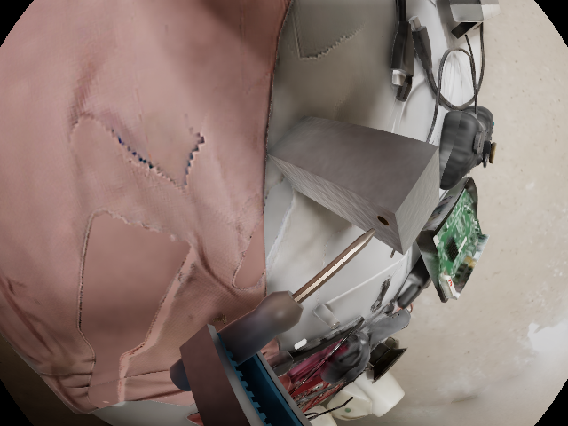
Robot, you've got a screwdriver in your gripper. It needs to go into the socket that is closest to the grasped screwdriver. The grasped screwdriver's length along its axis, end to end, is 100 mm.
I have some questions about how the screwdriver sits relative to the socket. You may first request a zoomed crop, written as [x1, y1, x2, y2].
[300, 200, 400, 300]
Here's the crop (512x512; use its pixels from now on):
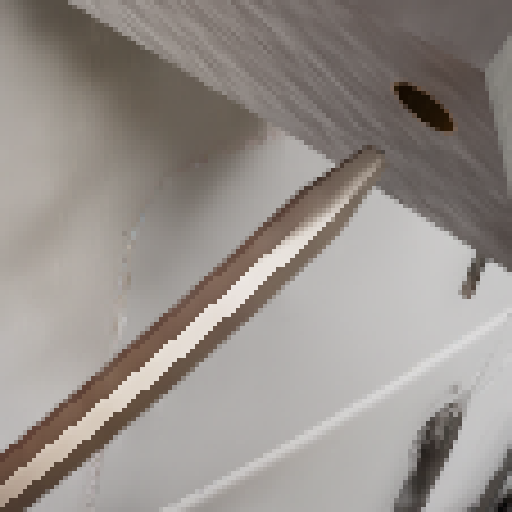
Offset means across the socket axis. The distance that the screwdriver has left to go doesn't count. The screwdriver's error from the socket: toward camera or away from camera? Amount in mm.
Away from camera, 8.1 mm.
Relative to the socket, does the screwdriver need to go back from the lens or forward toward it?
Forward toward the lens, 8.1 mm.
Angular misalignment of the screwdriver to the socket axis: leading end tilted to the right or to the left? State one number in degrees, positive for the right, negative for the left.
+8
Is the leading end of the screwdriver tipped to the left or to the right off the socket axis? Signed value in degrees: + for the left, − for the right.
-8
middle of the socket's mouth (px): [423, 107]
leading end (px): [382, 150]
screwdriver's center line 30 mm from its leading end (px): [49, 451]
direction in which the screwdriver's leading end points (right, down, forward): [0.75, -0.66, 0.02]
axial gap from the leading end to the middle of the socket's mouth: 1.4 mm
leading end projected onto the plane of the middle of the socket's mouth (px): [395, 134]
